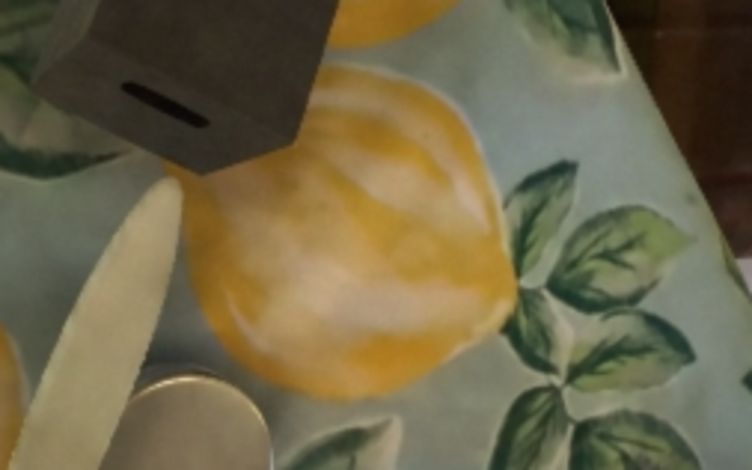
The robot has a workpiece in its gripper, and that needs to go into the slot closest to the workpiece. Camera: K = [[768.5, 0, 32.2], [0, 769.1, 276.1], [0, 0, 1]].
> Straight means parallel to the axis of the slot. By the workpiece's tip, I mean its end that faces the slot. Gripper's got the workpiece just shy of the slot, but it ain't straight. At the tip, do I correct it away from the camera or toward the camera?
Away
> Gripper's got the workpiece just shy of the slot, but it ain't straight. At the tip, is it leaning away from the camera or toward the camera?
Toward
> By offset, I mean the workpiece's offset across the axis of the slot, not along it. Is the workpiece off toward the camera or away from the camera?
away from the camera
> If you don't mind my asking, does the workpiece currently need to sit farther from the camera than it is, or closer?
closer
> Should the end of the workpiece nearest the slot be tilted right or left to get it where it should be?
left
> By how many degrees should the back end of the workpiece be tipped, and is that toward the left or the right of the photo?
3.7°, toward the right.
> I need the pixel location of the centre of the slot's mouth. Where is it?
(165, 105)
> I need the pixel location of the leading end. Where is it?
(173, 177)
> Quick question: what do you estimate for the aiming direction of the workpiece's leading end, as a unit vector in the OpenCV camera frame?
[0.38, -0.92, -0.02]
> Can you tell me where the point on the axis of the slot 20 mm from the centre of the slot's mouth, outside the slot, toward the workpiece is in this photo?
(117, 244)
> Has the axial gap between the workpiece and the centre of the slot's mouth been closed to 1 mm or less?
no
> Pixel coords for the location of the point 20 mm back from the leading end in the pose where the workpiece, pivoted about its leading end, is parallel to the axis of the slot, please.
(126, 315)
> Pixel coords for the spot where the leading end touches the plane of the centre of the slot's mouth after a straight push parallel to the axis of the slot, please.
(190, 126)
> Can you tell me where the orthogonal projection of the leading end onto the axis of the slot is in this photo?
(147, 157)
